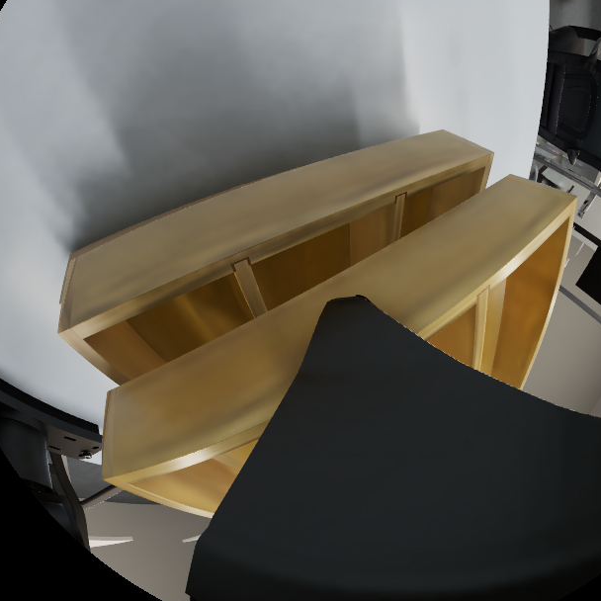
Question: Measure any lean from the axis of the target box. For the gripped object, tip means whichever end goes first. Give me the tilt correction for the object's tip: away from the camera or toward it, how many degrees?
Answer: Toward the camera, 14°

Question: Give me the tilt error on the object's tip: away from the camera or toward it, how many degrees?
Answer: Away from the camera, 14°

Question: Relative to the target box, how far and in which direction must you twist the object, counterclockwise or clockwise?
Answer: Twist it 8° clockwise.

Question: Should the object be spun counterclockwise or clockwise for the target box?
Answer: Clockwise

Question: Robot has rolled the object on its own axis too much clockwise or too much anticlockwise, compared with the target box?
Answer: anticlockwise

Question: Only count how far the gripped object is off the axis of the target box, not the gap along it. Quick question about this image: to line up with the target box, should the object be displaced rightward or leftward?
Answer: It should be displaced leftward.

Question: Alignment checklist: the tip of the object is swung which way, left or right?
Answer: right

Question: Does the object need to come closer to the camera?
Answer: Yes.

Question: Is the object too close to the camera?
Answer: No.
